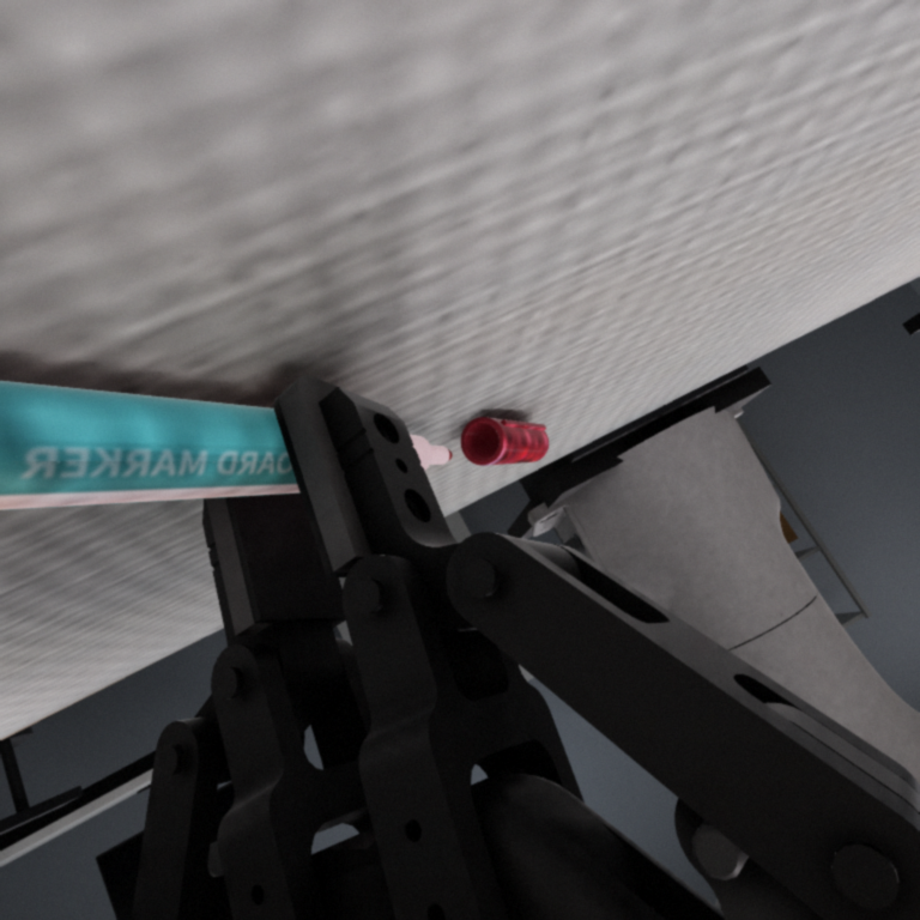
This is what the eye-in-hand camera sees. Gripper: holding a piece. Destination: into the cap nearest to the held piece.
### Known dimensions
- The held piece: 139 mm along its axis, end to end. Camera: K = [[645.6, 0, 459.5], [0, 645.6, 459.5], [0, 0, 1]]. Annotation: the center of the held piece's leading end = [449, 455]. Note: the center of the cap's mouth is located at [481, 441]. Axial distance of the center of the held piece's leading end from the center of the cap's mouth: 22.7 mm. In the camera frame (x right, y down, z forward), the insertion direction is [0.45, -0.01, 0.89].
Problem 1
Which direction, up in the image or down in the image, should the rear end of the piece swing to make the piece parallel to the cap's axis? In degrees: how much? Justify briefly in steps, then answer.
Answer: Leading end at [449, 455]
50 mm back along its center line: [343, 453]
If it were straight, that would be at [343, 455]
The difference has a component of 2.7 px up in the image
At about 4.59 px/mm, that's 2.7 / 4.59 = 0.6 mm
Its rear end leans asin(0.6 / 50) = 1° that way, so its leading end points down in the image
=> Down, 1 degree
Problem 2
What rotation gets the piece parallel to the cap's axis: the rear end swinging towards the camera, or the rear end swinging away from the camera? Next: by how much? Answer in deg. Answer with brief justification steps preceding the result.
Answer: If it were straight, the piece would be seen about 27° from end-on
It's seen about 28° from end-on
Its rear end leans 28 - 27 = 1° away from the camera, so its leading end points towards the camera
=> Towards, 1 degree
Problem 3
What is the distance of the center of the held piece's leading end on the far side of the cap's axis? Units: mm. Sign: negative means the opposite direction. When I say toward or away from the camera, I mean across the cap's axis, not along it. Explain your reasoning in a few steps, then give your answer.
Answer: Leading end at [449, 455], cap at [481, 441]
Gap along the axis ≈ 22.7 mm
Pushed straight in, it lands at [482, 455]
Its miss has a component of 0.8 px towards the camera
Scale that way ≈ 2.86 px/mm
Offset = 0.8 / 2.86 = 0.3 mm
=> -0.3
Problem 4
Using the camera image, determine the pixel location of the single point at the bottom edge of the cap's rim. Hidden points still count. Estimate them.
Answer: [481, 459]
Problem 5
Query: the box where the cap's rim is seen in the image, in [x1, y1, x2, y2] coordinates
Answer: [465, 423, 498, 459]
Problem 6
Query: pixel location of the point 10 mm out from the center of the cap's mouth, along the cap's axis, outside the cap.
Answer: [468, 440]
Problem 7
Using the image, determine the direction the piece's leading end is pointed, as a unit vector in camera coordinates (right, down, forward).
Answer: [0.45, 0.00, 0.89]
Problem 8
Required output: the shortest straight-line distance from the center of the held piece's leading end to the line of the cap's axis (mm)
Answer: 4.5 mm
